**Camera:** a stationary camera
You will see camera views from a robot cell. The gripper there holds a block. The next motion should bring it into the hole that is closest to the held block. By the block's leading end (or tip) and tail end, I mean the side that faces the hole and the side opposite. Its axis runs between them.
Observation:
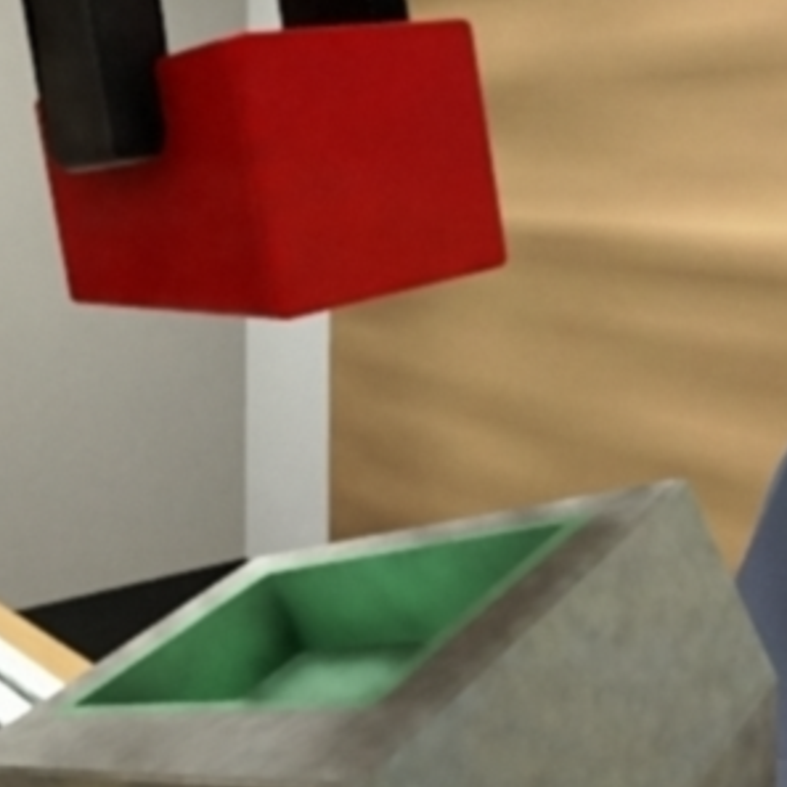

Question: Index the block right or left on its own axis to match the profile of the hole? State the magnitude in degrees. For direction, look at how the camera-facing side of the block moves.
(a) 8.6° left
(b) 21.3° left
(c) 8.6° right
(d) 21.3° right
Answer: c

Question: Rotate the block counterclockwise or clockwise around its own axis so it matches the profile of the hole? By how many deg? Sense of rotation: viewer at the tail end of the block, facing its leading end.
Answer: 8.6° counterclockwise

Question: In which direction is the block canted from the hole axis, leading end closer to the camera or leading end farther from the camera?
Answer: farther

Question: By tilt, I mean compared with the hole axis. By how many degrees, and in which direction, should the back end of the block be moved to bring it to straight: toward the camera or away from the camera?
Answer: 7.8°, away from the camera

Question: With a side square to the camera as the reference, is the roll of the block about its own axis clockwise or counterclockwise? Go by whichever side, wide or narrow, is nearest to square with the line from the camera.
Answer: counterclockwise

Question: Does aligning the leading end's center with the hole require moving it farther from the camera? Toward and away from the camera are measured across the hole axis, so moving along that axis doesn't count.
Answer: no

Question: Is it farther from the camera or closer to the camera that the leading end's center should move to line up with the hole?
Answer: closer

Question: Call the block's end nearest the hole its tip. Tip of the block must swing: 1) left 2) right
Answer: 2

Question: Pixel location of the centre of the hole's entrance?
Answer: (303,620)

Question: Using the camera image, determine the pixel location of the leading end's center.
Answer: (271,288)

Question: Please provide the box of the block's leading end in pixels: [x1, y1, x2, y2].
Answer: [68, 264, 513, 324]

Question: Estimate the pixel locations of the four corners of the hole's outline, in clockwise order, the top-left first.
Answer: (70,706), (266,573), (568,522), (364,696)

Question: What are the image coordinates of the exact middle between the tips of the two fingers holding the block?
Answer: (247,146)

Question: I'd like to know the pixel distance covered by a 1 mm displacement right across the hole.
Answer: 9.1

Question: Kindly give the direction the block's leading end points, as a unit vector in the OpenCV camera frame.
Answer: [0.14, 0.99, 0.07]

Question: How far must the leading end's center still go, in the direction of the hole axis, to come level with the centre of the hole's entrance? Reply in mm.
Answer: 37 mm

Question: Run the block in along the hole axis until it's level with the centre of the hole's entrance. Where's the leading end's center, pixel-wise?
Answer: (394,554)

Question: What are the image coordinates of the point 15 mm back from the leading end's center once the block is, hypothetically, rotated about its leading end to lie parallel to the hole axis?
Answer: (221,178)

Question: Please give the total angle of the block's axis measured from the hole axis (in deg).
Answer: 16.6
